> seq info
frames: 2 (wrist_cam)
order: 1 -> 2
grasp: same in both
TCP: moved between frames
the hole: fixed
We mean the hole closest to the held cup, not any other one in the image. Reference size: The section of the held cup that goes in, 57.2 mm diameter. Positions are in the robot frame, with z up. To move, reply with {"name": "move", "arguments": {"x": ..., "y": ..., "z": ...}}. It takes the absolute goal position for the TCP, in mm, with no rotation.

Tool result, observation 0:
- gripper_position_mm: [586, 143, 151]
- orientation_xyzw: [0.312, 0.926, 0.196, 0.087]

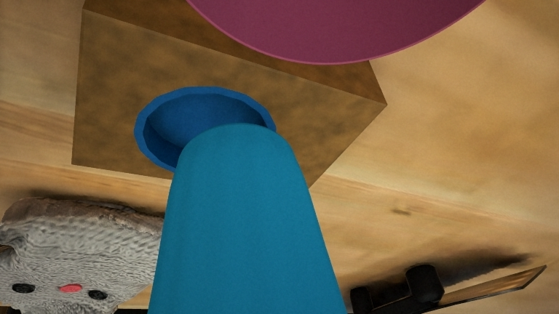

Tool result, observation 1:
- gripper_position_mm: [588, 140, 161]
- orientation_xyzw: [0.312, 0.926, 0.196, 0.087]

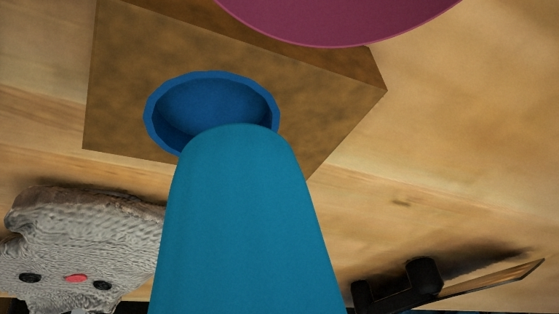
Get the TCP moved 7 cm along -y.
{"name": "move", "arguments": {"x": 588, "y": 70, "z": 161}}
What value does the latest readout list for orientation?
[0.312, 0.926, 0.196, 0.087]
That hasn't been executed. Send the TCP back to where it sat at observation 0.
{"name": "move", "arguments": {"x": 586, "y": 143, "z": 151}}
